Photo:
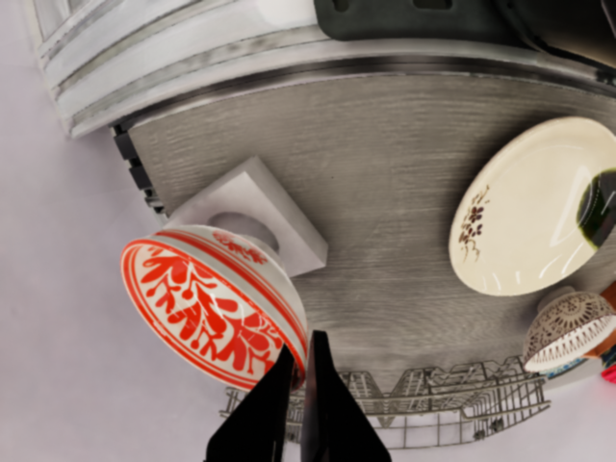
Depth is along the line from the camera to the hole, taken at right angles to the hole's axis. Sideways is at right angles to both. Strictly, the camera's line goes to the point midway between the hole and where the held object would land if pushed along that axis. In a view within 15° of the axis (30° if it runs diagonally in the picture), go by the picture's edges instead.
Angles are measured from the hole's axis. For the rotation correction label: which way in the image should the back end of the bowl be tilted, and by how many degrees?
Right, 14.3°
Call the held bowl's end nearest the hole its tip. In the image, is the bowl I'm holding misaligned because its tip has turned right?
Yes
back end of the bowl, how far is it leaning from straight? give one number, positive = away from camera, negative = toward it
-3.1°
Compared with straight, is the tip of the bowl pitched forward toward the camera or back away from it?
The tip is pitched back away from the camera.
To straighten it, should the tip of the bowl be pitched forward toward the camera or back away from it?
The tip should be pitched forward toward the camera.
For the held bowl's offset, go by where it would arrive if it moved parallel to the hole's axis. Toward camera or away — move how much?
2 mm toward the camera.
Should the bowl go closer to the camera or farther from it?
Closer
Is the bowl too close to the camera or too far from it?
Too far
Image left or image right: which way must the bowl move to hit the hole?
Image left
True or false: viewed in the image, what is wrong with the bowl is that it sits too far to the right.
True
